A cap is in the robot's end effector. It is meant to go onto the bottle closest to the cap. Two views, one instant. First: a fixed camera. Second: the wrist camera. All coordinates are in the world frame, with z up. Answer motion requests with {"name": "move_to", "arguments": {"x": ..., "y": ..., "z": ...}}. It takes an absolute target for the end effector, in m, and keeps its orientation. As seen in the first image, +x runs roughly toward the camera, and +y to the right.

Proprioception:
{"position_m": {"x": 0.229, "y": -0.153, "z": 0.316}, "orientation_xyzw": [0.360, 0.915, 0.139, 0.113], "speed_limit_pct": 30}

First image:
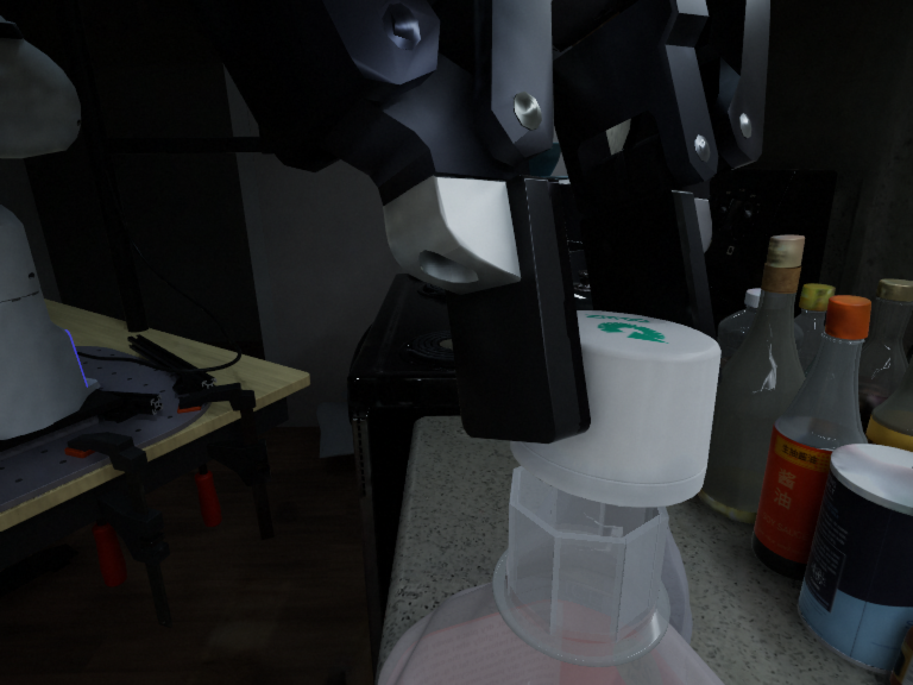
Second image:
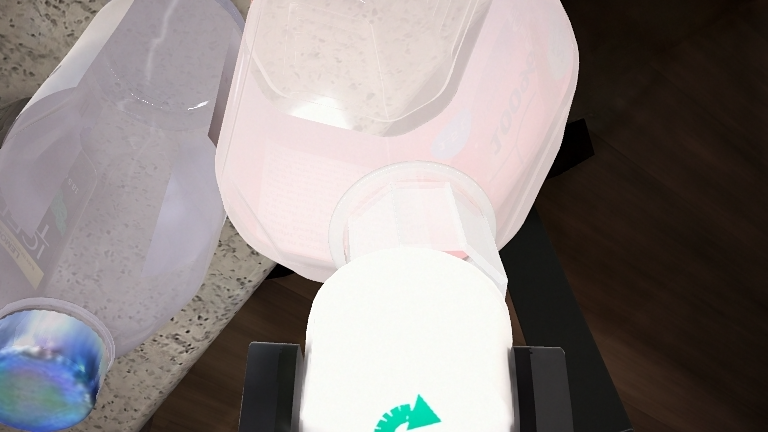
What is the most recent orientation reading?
[0.360, 0.915, 0.139, 0.113]
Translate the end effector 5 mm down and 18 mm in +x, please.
{"name": "move_to", "arguments": {"x": 0.247, "y": -0.153, "z": 0.311}}
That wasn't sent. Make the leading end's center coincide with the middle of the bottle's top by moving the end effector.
{"name": "move_to", "arguments": {"x": 0.232, "y": -0.156, "z": 0.310}}
